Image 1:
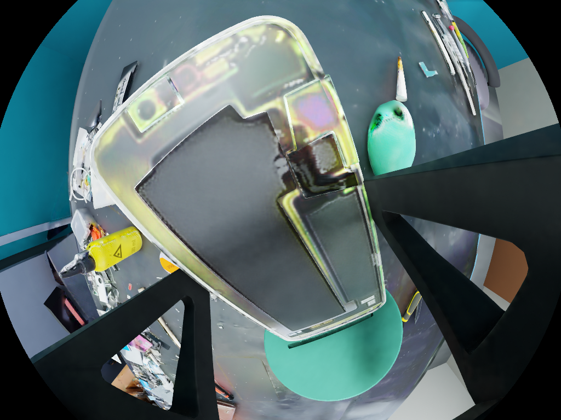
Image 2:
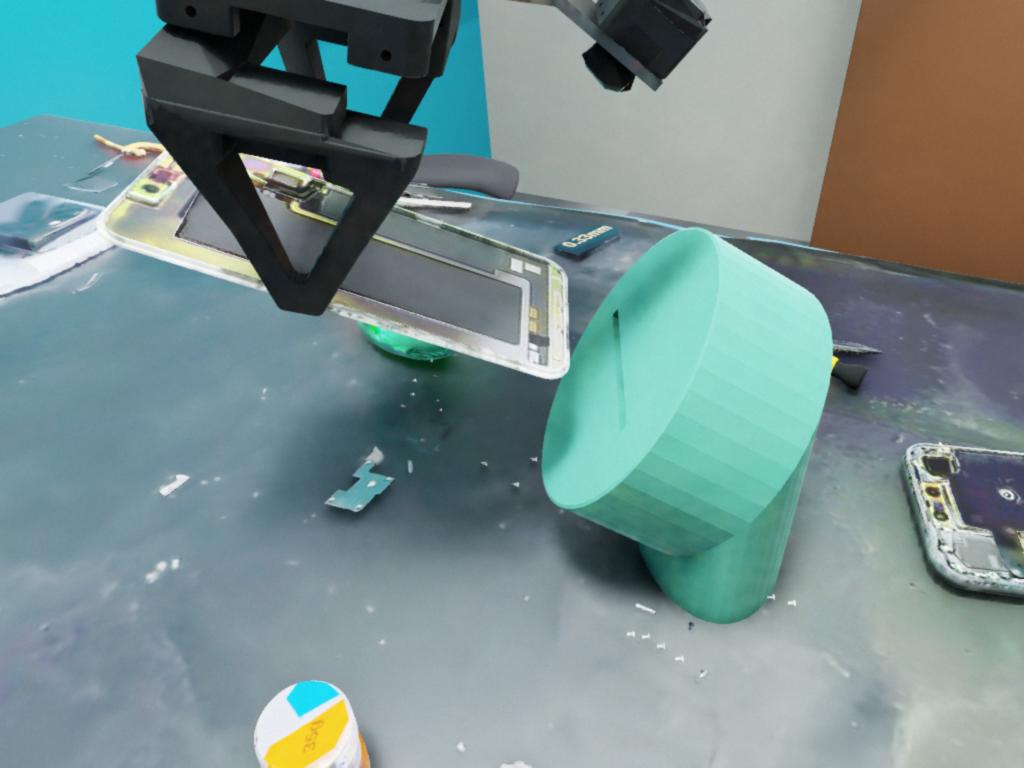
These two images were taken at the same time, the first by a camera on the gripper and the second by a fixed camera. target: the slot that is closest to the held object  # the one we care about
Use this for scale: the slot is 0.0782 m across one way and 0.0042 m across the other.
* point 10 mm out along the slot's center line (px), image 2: (597, 353)
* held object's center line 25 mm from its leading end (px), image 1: (328, 315)
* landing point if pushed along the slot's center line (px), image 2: (621, 348)
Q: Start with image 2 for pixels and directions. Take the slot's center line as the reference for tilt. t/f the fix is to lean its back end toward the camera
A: true
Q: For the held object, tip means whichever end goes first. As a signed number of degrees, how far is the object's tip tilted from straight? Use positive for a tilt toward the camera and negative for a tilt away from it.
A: +2°
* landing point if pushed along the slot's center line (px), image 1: (340, 331)
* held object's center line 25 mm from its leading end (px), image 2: (511, 300)
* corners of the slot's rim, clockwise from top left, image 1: (286, 344), (371, 311), (373, 315), (288, 349)
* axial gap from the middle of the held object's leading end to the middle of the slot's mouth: 24.8 mm
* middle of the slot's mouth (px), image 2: (618, 364)
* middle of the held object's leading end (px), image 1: (337, 326)
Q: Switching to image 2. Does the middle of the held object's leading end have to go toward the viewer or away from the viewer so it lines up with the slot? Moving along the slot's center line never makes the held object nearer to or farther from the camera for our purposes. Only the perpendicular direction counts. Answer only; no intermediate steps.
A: toward
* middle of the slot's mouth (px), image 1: (330, 332)
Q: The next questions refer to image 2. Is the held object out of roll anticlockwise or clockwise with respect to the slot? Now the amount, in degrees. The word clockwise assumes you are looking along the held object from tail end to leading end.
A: clockwise, 2°
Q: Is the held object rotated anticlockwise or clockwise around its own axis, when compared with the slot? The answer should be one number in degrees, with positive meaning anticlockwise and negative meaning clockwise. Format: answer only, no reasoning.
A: -2
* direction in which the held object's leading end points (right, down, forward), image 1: [0.43, 0.73, 0.54]
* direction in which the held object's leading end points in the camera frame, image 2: [0.93, 0.30, 0.20]
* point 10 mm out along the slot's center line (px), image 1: (328, 330)
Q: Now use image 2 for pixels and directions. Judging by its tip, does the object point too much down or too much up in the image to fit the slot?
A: up
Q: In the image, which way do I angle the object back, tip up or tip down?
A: Tip down
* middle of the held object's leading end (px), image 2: (569, 321)
